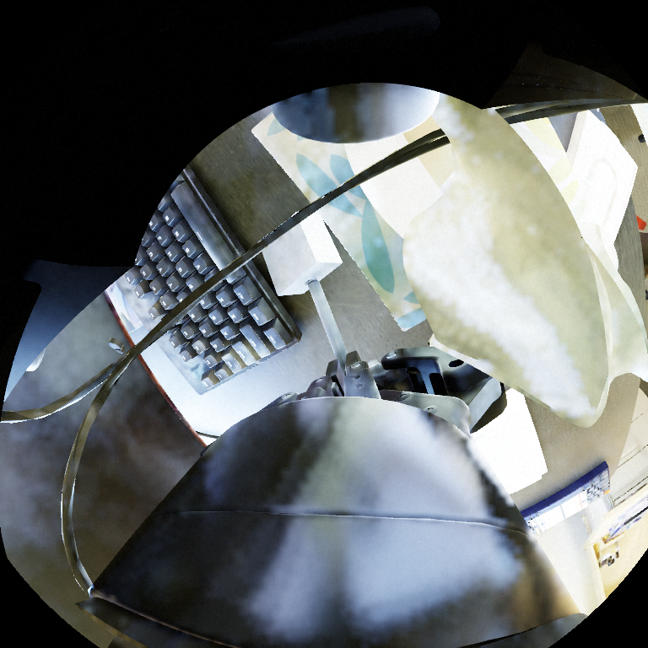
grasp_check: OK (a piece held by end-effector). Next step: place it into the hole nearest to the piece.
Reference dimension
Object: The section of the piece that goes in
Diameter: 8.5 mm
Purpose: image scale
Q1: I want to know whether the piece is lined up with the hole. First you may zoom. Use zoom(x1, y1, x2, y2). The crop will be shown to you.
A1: zoom(270, 240, 370, 340)
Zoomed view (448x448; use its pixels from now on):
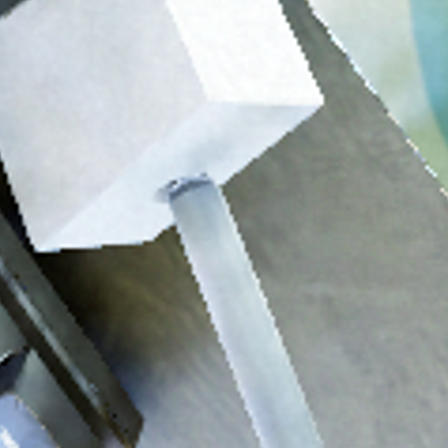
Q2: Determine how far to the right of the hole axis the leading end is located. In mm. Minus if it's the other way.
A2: 1.7
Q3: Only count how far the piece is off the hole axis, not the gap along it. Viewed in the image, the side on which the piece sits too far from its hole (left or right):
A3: Right
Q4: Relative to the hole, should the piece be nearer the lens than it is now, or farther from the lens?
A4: Farther
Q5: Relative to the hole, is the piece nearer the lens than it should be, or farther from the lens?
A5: Nearer
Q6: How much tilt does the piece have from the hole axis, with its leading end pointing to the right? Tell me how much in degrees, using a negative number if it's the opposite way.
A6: 1
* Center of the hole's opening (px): (179, 188)
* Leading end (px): (186, 177)
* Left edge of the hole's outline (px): (151, 200)
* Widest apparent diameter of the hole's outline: 61 px
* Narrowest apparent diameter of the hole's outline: 20 px
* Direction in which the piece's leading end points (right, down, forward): [-0.36, -0.92, 0.17]
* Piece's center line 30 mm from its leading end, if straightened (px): (257, 350)
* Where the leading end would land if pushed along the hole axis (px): (182, 167)
